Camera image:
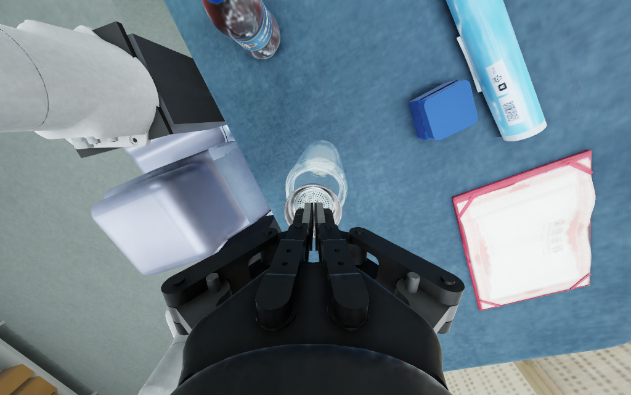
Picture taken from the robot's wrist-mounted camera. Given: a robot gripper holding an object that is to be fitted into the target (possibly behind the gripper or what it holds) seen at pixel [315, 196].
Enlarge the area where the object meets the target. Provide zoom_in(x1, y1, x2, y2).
zoom_in(270, 130, 390, 250)
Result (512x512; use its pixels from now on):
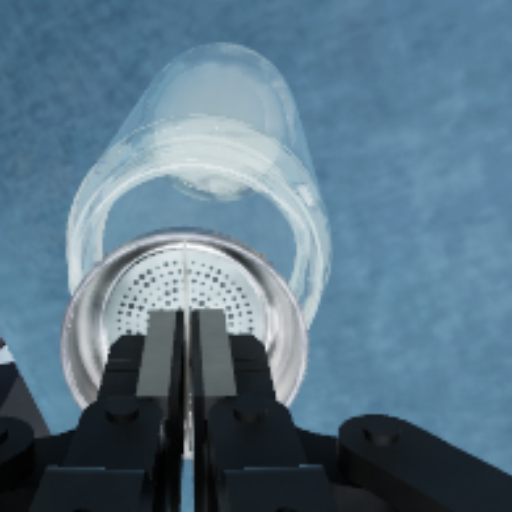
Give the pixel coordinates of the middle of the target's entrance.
(193, 282)
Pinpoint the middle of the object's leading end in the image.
(185, 324)
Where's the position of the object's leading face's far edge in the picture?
(170, 408)
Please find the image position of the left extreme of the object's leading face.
(89, 308)
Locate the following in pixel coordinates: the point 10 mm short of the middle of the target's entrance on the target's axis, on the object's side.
(190, 299)
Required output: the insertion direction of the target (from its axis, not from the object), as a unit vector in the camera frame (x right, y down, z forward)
[0.07, -0.38, 0.92]
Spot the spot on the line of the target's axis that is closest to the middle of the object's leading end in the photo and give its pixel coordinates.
(190, 299)
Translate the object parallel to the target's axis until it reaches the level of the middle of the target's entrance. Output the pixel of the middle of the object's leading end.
(188, 306)
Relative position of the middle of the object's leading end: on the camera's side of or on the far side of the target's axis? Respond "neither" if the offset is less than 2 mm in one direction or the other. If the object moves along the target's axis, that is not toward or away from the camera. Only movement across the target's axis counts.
far side
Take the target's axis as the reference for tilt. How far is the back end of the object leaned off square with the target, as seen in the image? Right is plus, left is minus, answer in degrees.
3°
